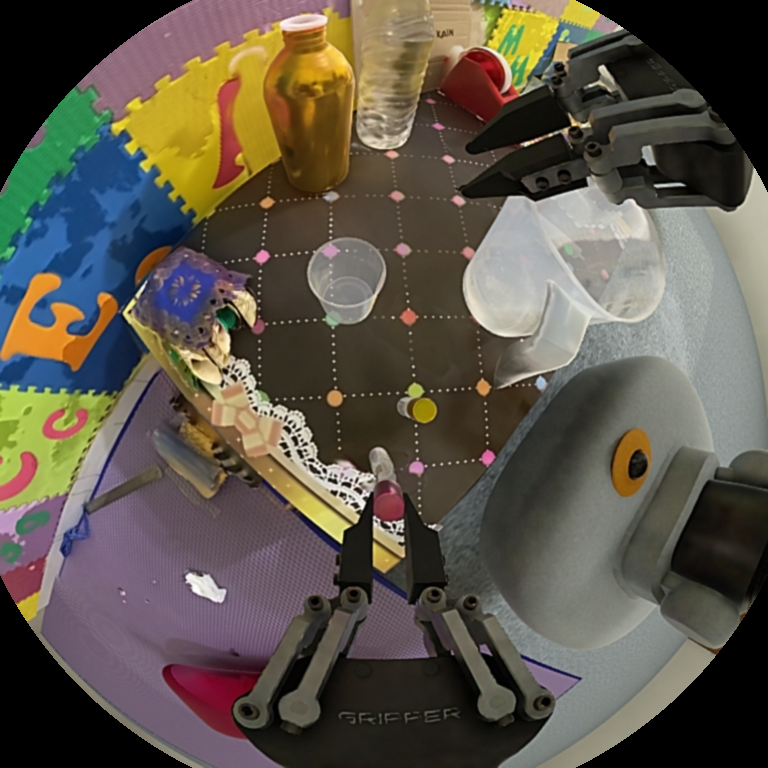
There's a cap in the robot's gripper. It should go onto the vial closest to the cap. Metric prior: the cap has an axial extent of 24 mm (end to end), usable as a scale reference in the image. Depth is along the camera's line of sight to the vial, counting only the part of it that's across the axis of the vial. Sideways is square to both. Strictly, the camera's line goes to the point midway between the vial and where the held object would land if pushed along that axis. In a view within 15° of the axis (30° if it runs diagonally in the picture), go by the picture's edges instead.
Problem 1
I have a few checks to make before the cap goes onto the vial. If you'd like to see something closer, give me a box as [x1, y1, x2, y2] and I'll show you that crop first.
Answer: [330, 420, 430, 520]
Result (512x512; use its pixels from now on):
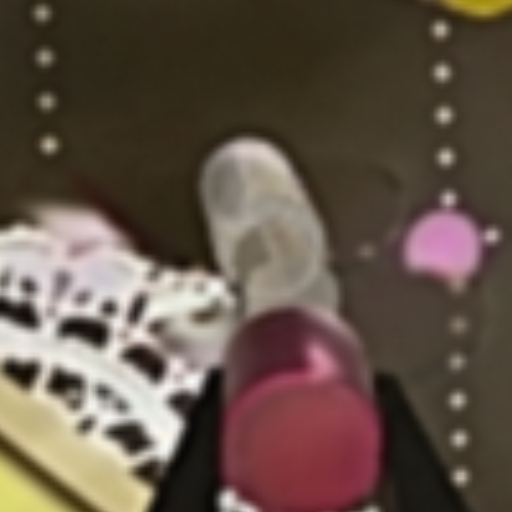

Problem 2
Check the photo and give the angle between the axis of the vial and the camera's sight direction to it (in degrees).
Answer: 17°

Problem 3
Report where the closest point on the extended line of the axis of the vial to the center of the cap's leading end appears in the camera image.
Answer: (320, 369)

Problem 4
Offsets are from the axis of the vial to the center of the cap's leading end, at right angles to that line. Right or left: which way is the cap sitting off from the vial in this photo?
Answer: left

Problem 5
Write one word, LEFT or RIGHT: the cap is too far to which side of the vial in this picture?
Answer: LEFT

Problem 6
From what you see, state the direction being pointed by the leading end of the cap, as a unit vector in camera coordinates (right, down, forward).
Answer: [-0.03, 0.03, 1.00]

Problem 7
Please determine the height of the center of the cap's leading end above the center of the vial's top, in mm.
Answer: 29.6 mm

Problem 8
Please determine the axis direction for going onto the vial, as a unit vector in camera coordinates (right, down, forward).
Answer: [-0.10, 0.04, 0.99]

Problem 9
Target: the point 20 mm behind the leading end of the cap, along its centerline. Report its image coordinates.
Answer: (299, 438)

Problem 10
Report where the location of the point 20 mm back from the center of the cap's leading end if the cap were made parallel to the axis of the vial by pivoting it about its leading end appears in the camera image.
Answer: (313, 436)

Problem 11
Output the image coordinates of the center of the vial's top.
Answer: (291, 299)
